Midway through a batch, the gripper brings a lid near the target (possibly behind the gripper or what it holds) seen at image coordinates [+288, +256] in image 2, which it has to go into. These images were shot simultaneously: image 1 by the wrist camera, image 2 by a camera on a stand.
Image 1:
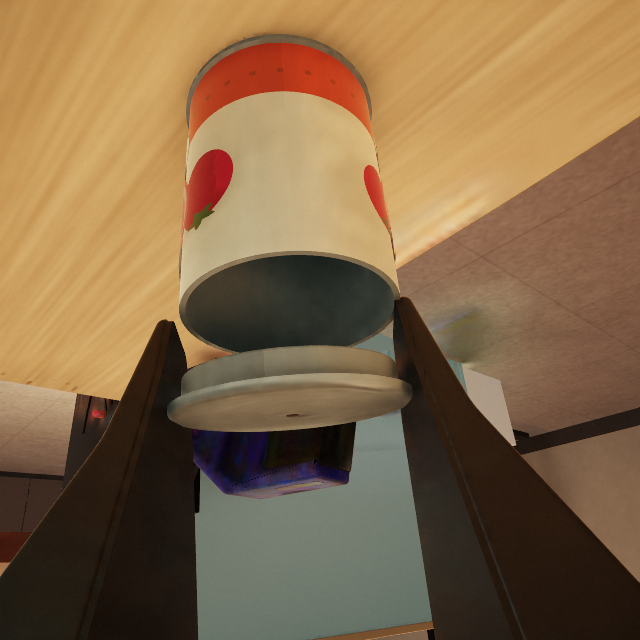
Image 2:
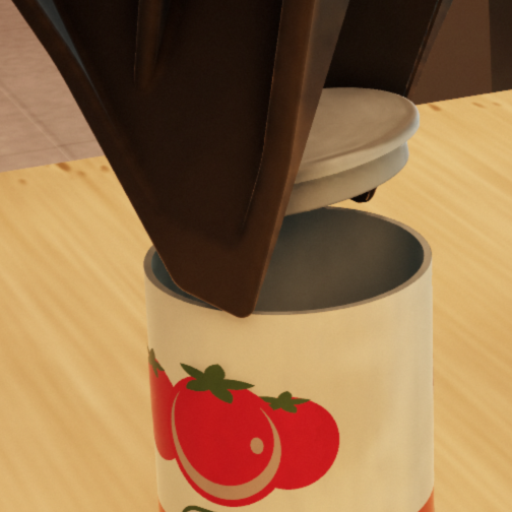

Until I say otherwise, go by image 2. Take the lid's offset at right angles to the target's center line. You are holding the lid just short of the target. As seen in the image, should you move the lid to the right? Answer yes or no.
Yes

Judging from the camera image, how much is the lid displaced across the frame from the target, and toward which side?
1 mm toward the left

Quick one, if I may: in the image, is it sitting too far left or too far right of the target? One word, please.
left

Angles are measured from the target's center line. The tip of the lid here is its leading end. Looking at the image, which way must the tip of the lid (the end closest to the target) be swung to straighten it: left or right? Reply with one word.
left

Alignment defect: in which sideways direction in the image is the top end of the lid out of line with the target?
Left

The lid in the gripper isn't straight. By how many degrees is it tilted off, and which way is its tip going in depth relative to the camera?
3°, tip toward the camera

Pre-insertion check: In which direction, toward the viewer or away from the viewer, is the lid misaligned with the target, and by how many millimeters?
Away from the viewer, 2 mm

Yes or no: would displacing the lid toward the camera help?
Yes

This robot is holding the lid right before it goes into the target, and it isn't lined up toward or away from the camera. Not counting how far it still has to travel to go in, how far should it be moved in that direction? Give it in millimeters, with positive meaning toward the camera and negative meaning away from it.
+2 mm
